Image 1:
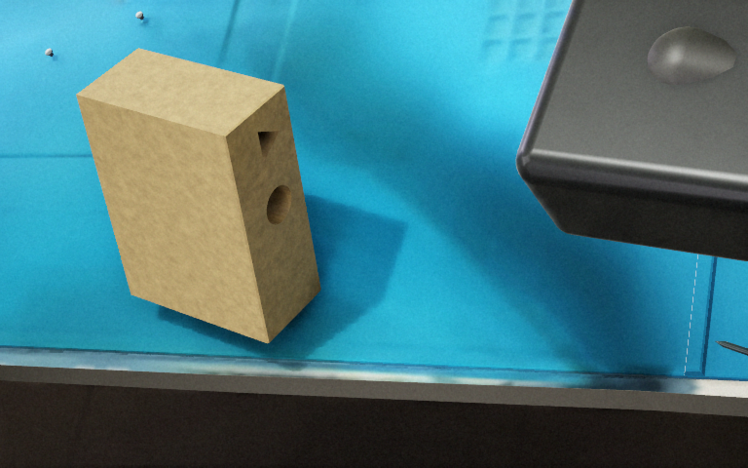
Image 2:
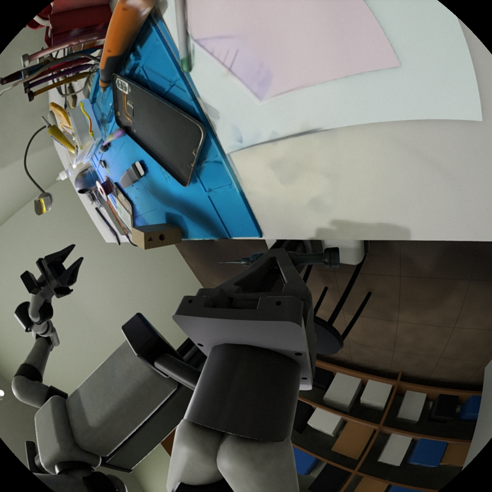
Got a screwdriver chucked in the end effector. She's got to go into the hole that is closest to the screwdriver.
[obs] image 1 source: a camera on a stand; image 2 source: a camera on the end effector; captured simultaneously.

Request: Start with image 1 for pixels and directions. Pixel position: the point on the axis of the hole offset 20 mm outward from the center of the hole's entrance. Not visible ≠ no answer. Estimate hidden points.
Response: (347, 225)
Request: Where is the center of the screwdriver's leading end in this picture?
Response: (714, 341)
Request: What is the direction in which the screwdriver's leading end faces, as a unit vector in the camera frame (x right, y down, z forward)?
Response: [-0.94, -0.31, 0.15]
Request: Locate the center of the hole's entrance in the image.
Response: (279, 204)
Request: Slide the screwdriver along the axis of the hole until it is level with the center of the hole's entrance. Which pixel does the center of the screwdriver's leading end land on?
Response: (273, 207)
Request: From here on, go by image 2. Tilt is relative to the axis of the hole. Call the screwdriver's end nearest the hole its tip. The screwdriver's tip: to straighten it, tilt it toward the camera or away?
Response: Away, by 8°.
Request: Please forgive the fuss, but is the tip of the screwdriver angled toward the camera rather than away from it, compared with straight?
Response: Yes
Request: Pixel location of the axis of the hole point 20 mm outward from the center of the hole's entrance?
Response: (169, 240)
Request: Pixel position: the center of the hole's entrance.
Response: (162, 237)
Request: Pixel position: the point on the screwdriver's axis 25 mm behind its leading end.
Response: (240, 261)
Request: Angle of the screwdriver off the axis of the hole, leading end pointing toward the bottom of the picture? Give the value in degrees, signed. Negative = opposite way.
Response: 20
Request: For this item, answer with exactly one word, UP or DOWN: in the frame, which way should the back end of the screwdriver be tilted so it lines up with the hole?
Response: DOWN
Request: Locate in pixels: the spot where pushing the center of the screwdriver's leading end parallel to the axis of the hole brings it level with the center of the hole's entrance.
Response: (161, 238)
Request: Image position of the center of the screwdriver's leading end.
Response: (218, 262)
